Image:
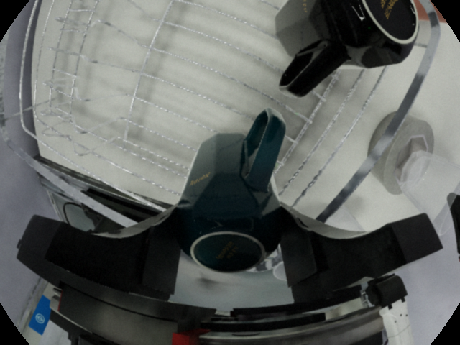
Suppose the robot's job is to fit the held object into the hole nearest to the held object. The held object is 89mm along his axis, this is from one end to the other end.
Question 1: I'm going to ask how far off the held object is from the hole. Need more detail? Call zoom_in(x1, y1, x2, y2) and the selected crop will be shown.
zoom_in(340, 100, 460, 220)
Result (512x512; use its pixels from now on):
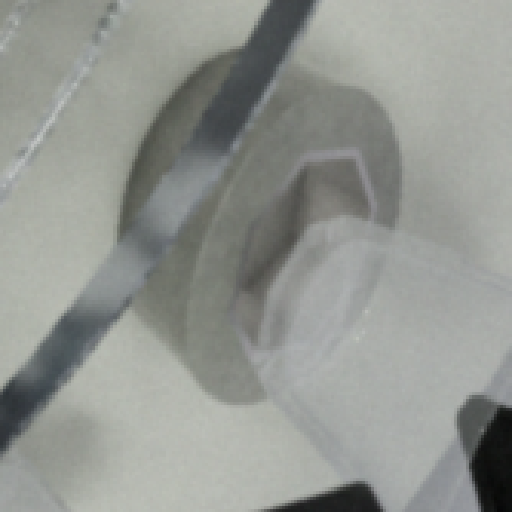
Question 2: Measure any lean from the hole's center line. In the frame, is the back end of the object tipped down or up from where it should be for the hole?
up
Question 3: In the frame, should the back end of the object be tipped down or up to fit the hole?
down
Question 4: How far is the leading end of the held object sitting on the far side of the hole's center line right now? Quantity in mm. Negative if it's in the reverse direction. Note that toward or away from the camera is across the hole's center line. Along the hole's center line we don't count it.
-9.2
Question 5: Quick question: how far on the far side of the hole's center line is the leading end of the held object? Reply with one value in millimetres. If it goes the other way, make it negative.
-9.2
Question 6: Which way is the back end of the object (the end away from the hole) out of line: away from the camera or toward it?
Away from the camera
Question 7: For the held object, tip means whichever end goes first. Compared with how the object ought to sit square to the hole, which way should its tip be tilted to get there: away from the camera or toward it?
Away from the camera
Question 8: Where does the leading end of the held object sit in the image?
(309, 308)
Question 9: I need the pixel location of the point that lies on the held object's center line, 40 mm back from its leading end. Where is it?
(395, 365)
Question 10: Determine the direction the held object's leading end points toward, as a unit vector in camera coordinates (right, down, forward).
[-0.03, -0.41, 0.91]
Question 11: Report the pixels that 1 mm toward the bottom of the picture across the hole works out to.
2.8
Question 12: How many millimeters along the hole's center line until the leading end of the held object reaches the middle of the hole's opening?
16.9 mm
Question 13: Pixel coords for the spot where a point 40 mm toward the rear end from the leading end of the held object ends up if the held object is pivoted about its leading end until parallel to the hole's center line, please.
(385, 378)
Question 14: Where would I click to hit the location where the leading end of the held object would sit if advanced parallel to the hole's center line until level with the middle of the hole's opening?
(279, 282)
